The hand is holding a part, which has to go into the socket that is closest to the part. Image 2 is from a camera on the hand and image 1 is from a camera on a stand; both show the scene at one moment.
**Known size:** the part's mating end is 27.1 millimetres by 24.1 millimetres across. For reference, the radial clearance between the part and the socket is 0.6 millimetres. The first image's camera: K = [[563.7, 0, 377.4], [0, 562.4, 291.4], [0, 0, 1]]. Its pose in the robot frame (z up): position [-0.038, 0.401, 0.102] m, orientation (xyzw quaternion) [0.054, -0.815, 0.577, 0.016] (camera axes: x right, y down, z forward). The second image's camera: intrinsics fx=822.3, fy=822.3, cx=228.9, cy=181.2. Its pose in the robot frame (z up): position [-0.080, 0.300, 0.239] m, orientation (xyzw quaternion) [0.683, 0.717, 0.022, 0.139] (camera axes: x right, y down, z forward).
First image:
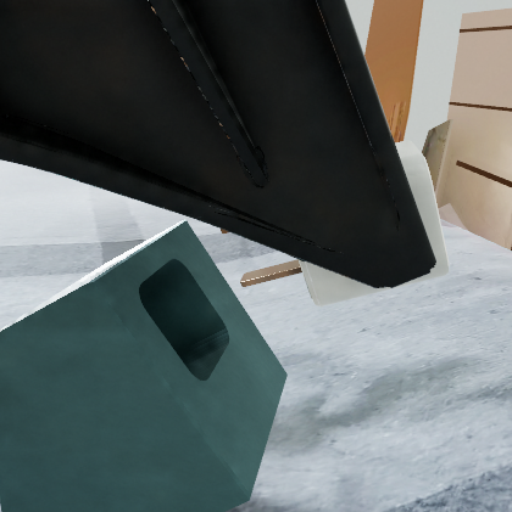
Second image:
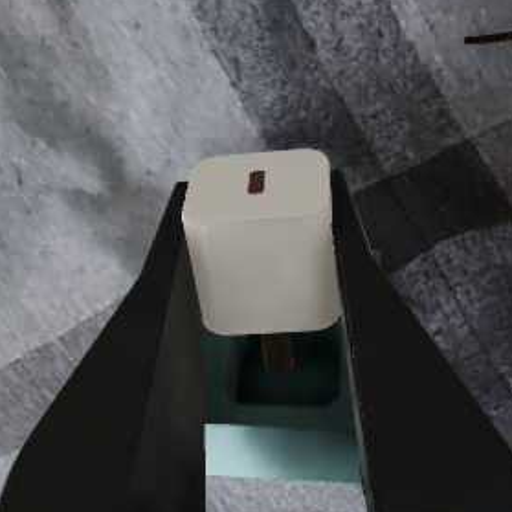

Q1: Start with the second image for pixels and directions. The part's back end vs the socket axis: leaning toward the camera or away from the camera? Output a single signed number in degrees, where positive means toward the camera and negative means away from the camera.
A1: -14

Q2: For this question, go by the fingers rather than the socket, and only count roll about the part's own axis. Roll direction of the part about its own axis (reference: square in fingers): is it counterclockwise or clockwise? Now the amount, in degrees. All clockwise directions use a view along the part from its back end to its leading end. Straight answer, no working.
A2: Clockwise, 1 degree

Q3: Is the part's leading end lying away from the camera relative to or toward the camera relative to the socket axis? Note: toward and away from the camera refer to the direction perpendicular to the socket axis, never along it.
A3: Toward

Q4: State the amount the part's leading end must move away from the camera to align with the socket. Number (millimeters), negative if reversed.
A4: 8.1

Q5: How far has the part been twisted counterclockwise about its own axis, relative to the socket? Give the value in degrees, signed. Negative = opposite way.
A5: 4

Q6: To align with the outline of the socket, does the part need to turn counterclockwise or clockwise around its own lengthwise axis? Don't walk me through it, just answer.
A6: Clockwise
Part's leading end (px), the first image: [232, 254]
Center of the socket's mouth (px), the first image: [189, 316]
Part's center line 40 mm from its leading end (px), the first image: [408, 209]
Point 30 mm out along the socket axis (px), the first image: [301, 257]
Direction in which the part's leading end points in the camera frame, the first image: [-0.97, 0.24, 0.04]
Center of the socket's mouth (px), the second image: [283, 359]
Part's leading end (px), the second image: [280, 348]
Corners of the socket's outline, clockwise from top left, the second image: [234, 316], [342, 318], [339, 407], [221, 403]
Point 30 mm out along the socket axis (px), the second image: [271, 286]
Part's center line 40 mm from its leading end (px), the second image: [259, 202]
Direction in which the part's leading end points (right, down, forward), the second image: [0.14, 0.85, 0.51]
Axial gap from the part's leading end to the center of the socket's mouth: 17.4 mm
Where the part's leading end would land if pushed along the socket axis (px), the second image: [287, 388]
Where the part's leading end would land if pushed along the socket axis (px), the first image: [167, 290]
